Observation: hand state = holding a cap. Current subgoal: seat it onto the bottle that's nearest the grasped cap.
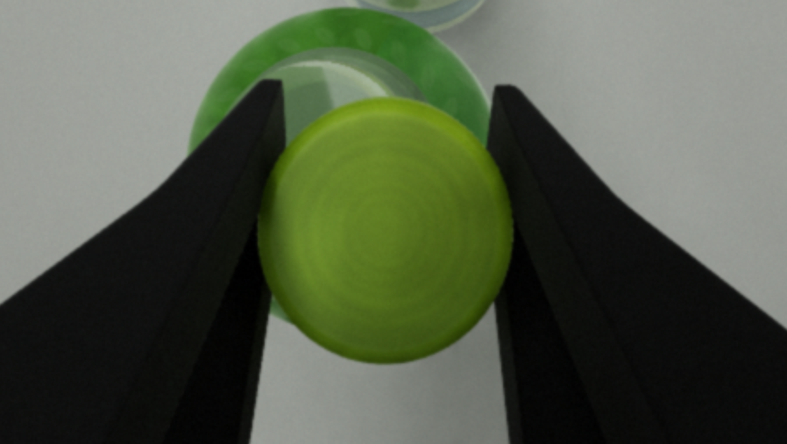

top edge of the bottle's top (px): (303, 64)
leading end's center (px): (385, 217)
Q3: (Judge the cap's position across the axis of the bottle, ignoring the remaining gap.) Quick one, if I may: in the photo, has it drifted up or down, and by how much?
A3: Down, 8.1 mm
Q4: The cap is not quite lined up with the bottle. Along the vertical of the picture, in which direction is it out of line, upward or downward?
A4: Downward
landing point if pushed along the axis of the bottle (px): (391, 213)
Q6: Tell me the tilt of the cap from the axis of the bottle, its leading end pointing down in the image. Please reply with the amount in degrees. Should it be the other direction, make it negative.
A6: -5
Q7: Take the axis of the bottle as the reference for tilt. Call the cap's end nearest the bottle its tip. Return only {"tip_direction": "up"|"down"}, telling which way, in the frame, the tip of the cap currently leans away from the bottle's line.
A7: {"tip_direction": "up"}
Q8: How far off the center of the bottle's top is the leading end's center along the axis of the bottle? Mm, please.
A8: Unclear from nearly end-on: about 5 to 18 mm. A look from the side would help.
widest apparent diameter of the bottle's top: 185 px
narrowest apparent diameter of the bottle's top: 175 px
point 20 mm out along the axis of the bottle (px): (273, 149)
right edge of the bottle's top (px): (391, 154)
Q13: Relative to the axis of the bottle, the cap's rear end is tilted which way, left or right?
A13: right
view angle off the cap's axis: 7 deg
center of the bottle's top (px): (300, 154)
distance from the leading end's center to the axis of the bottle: 15.3 mm
